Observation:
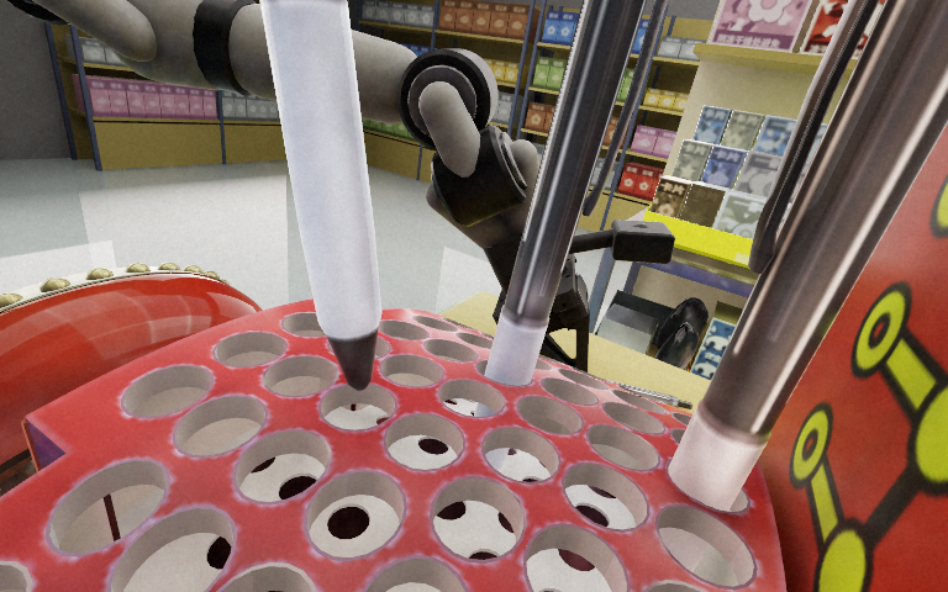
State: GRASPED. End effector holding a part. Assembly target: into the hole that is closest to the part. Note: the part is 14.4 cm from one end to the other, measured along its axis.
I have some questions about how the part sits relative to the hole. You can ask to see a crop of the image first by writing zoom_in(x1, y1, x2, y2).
zoom_in(170, 170, 490, 490)
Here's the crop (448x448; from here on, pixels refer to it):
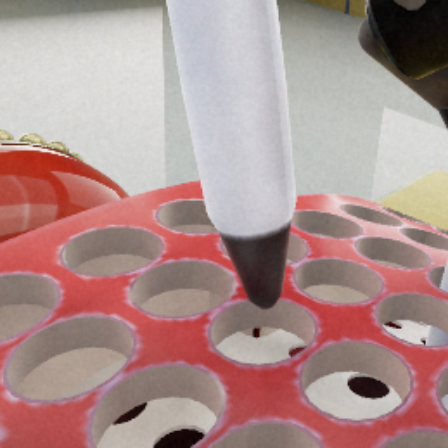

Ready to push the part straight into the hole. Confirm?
Not yet. Tilt the part's top 10.1° right and 4.0° toward the camera, pivoting on its bottom. Then push it straight in.
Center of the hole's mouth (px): (264, 330)
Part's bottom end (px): (266, 303)
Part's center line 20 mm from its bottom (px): (244, 154)
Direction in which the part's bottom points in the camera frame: [0.03, 0.92, 0.39]
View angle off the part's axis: 57.5°
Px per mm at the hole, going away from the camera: 5.1
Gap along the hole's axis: 4.4 mm
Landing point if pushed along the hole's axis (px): (264, 331)
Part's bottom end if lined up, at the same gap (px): (266, 302)
